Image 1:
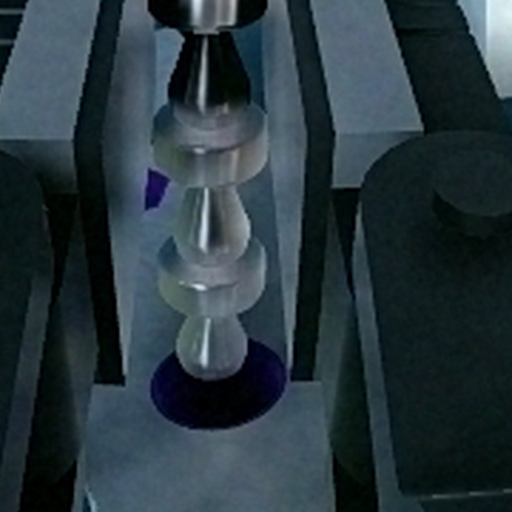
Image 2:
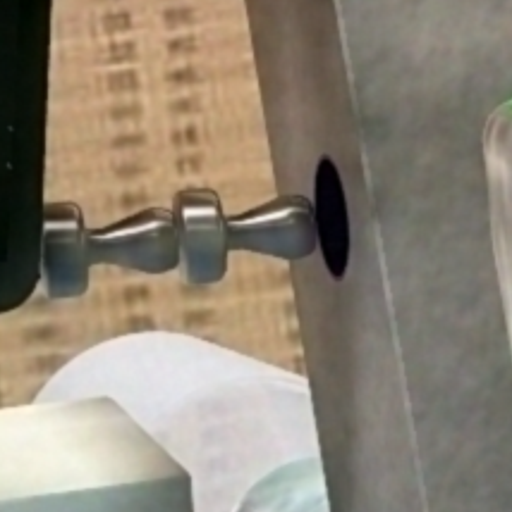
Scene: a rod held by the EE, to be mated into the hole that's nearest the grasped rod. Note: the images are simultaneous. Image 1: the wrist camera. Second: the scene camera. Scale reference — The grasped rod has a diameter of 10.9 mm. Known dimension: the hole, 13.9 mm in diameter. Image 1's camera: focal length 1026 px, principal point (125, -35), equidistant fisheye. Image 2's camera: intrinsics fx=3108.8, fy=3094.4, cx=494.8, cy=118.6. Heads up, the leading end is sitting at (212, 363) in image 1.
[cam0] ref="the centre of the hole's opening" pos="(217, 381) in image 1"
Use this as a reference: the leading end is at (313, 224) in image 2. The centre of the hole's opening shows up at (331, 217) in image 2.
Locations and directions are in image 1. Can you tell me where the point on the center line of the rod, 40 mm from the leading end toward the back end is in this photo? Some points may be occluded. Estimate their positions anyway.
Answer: (208, 33)
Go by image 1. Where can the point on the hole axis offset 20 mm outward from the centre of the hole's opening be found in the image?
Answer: (195, 239)
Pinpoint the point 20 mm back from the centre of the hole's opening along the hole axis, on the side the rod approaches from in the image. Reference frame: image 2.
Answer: (162, 236)
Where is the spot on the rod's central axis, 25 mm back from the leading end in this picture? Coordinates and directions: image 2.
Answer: (97, 246)
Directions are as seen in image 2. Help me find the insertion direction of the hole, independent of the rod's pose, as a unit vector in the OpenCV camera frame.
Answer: [0.95, -0.10, 0.31]
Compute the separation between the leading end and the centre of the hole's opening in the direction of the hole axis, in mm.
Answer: 2 mm
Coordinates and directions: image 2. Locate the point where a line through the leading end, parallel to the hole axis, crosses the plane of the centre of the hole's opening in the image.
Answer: (332, 222)
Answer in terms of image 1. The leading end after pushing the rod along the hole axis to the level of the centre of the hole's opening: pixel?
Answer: (214, 378)
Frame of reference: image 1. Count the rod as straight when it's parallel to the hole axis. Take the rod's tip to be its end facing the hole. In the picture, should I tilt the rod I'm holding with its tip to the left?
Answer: No
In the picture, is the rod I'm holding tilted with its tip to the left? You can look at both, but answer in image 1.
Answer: Yes
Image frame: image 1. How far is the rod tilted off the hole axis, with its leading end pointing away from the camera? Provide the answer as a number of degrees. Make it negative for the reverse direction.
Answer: 1
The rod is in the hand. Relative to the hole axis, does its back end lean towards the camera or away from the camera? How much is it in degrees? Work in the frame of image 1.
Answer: Towards, 1 degree
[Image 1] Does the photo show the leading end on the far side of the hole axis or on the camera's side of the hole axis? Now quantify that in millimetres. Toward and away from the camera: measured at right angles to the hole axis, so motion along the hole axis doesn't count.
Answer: Far side, 1 mm
